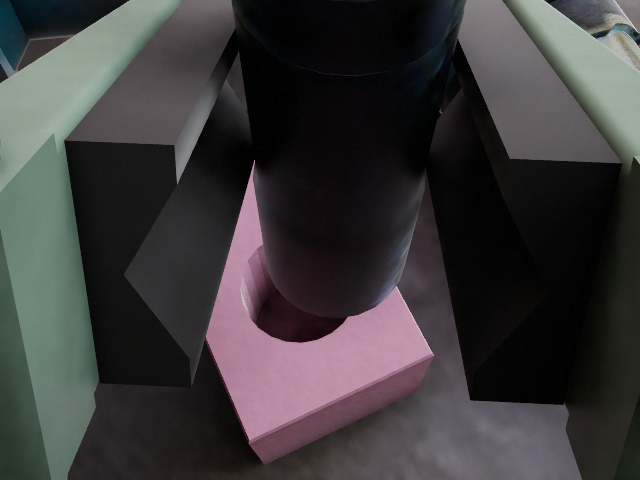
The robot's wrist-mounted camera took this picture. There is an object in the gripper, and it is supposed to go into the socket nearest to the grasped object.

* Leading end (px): x=335, y=254
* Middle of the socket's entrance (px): x=299, y=285
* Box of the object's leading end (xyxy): [265, 193, 404, 321]
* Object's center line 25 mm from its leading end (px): x=338, y=183
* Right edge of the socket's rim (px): x=357, y=280
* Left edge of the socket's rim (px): x=240, y=289
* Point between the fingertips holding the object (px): x=343, y=80
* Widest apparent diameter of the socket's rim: 118 px
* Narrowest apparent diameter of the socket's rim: 111 px
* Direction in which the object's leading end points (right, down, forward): [0.00, 0.42, 0.91]
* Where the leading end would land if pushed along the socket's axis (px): x=335, y=309
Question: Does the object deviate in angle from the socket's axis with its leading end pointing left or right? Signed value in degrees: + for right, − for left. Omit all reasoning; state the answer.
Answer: -1
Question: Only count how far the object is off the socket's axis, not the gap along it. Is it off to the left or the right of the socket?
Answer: right
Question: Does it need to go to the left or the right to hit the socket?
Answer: left
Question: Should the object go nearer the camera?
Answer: No
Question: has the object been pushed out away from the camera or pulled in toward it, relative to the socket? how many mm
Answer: pulled in toward the camera, 5.7 mm
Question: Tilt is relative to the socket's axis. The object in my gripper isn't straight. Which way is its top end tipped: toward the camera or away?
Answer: Away from the camera.
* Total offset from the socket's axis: 9.2 mm
